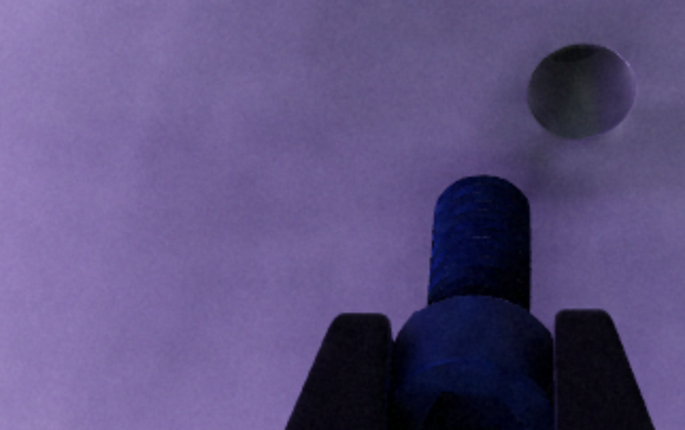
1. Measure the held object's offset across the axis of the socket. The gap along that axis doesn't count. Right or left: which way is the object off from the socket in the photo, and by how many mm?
Left, 9.7 mm
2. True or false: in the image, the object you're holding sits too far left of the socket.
True
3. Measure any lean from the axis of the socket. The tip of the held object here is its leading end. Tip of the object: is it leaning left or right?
Right.
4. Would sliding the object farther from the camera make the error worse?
Yes
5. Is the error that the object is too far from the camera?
Yes
